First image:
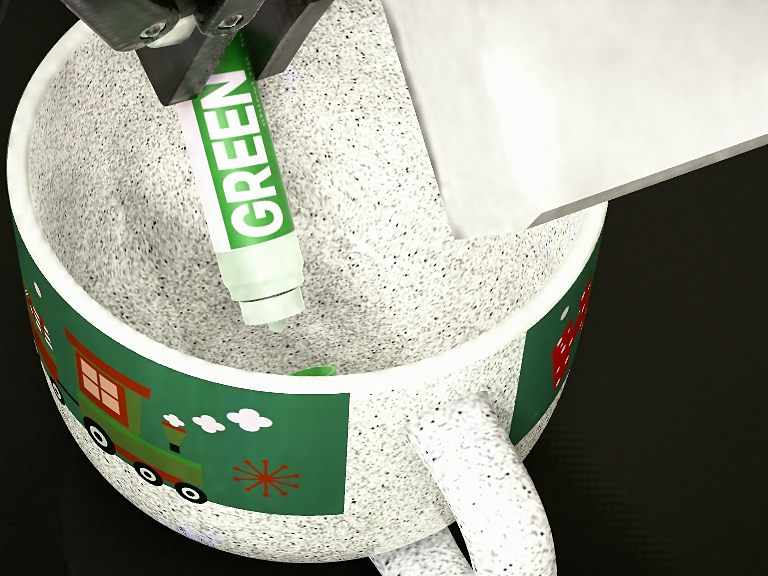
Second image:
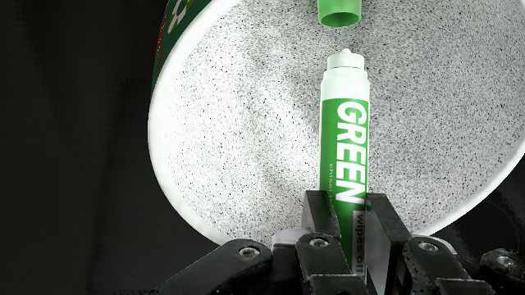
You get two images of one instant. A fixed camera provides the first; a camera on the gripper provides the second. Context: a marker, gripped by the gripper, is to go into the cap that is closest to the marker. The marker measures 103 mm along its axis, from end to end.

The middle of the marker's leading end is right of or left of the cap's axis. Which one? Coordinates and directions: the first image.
left
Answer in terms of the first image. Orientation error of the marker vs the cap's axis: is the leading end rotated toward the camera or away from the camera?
toward
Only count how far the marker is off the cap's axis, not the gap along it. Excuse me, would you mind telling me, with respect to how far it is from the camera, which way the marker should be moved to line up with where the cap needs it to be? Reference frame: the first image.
Farther from the camera
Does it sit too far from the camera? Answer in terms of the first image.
No.
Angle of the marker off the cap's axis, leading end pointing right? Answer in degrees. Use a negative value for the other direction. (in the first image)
-2.7
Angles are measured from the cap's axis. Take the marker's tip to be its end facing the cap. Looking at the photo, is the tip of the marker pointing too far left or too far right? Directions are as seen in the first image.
It's pointing too far left.
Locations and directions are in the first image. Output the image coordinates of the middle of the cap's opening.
[301, 378]
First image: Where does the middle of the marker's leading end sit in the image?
[279, 332]
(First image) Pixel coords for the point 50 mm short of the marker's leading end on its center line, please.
[220, 107]
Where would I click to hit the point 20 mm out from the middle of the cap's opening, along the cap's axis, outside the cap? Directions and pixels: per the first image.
[273, 292]
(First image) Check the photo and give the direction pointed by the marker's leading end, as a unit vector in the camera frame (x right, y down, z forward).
[0.24, 0.95, 0.17]
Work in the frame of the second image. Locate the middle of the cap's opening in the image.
[339, 19]
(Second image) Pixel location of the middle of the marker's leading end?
[345, 48]
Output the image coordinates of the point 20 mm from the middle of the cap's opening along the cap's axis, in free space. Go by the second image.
[341, 71]
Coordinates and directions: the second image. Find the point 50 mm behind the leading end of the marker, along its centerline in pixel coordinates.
[342, 181]
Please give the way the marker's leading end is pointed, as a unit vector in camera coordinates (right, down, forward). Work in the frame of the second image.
[0.05, -0.99, 0.12]
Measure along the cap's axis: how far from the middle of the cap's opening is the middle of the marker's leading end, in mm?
12 mm
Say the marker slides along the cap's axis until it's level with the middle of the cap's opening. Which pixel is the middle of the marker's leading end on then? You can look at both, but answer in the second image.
[344, 19]
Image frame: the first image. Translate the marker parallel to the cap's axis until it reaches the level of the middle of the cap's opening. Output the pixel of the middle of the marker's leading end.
[295, 381]
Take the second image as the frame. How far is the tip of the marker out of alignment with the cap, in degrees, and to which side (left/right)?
3.2 degrees, right
